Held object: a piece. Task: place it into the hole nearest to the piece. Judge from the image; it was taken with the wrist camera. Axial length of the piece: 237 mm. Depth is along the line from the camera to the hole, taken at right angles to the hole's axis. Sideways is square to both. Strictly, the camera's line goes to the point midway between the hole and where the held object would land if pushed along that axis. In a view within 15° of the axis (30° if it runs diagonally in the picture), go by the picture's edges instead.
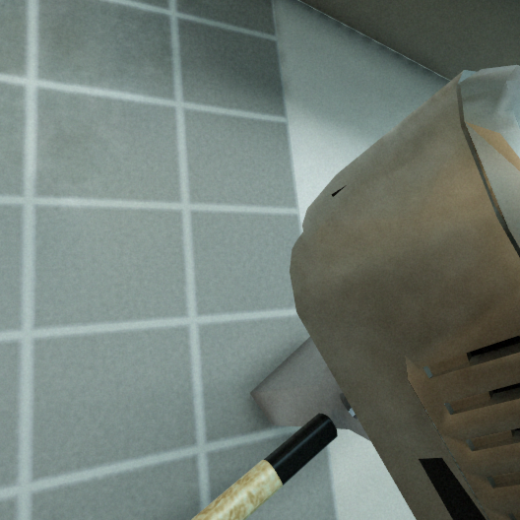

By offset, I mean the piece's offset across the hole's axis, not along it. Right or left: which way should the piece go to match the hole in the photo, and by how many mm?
Right, 2 mm
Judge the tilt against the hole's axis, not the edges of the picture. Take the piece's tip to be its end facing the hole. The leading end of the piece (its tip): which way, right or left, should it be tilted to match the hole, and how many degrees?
Left, 7°
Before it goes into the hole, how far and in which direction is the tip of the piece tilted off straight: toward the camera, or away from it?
5° toward the camera
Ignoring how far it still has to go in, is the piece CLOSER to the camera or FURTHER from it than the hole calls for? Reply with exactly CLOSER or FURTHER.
FURTHER
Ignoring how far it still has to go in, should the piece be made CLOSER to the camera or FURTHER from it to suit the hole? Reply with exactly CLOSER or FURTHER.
CLOSER
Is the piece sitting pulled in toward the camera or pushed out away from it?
Pushed out away from the camera, 9 mm.
